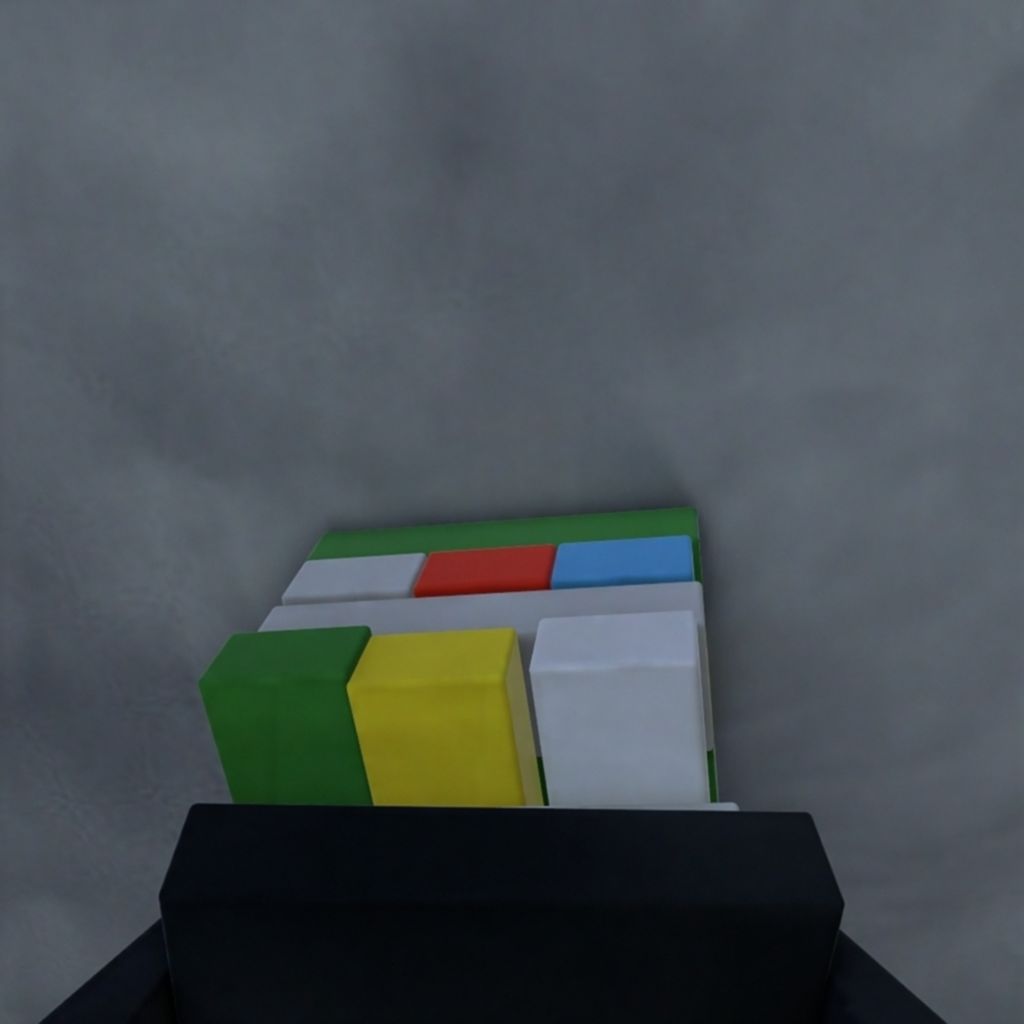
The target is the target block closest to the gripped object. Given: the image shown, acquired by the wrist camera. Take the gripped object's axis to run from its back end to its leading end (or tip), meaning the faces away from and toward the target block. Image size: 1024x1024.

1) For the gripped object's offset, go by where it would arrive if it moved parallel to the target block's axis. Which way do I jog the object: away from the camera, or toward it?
away
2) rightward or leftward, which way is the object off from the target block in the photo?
rightward
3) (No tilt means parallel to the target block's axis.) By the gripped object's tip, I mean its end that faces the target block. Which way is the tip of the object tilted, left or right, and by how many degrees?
Left, 9 degrees
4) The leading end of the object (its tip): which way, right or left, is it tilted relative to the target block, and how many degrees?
Left, 9°
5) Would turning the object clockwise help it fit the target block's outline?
No.
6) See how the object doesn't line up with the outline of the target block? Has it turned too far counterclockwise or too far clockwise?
clockwise
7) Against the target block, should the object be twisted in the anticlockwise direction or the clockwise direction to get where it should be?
anticlockwise
